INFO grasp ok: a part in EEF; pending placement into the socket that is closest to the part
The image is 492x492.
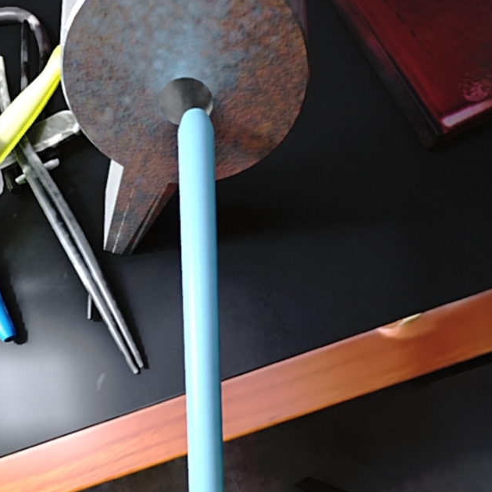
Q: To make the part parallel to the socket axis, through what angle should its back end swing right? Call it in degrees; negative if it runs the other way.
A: -1
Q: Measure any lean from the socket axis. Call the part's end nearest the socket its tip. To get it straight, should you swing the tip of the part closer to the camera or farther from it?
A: farther
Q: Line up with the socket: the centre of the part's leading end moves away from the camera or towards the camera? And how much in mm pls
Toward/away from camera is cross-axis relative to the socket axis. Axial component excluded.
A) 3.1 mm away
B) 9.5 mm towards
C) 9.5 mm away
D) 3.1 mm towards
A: D
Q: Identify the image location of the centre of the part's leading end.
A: [195, 119]
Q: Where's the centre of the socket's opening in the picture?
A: [186, 103]
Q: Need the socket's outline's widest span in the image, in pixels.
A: 54 px
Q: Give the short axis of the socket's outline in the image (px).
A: 48 px
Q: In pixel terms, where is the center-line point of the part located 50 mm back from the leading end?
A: [201, 310]
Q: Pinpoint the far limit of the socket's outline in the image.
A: [186, 125]
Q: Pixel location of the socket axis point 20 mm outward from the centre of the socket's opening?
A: [186, 175]
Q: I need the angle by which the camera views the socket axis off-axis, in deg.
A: 44 degrees
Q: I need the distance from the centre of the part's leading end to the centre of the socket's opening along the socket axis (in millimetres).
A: 1.6 mm
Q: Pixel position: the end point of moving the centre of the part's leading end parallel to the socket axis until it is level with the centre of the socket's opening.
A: [195, 114]
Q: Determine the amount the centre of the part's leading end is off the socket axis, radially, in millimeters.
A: 4.0 mm
